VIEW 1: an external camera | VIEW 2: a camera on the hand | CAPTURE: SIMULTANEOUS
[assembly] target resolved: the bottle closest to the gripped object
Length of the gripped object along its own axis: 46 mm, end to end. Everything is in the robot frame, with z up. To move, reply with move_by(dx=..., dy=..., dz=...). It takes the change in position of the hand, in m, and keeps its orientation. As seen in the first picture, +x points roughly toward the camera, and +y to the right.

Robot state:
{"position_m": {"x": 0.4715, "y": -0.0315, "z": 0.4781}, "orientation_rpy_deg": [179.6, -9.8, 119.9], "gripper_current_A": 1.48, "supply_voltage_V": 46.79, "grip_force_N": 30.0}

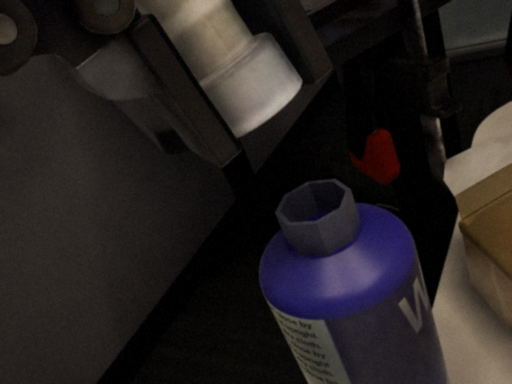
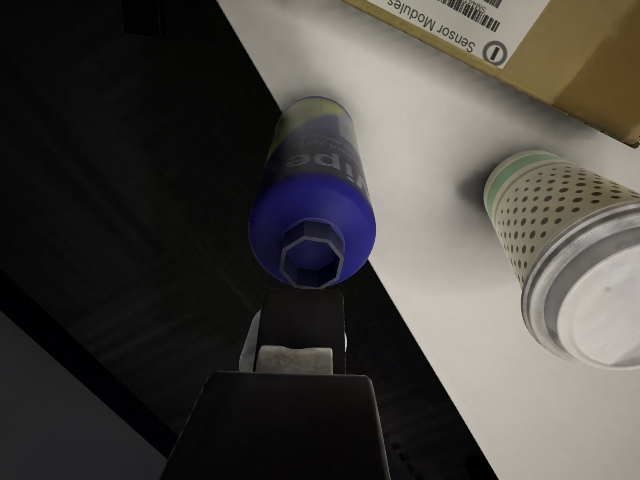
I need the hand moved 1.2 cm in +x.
move_by(dx=0.0120, dy=0.0000, dz=0.0000)
